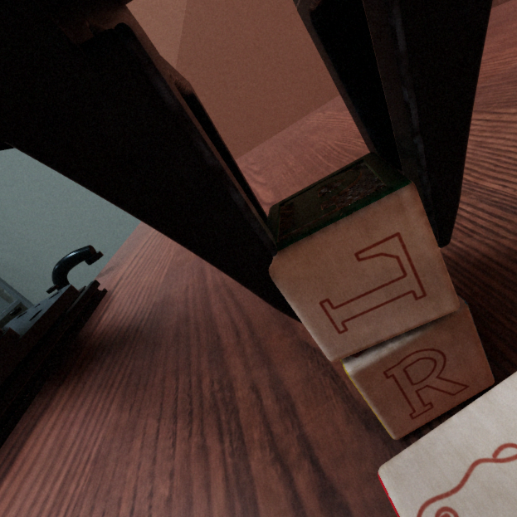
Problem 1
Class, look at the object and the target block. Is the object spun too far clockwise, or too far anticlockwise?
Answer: clockwise

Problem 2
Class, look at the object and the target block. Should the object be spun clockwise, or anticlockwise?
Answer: anticlockwise

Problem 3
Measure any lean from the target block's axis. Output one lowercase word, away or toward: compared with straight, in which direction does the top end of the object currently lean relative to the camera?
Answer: away

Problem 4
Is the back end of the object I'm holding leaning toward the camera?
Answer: No.

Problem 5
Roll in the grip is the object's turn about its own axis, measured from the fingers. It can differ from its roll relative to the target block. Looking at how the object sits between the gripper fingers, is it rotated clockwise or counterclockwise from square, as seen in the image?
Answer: Clockwise

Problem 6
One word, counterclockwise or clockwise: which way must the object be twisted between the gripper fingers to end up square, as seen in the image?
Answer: counterclockwise

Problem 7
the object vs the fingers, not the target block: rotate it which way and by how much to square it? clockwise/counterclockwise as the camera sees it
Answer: counterclockwise, 8°
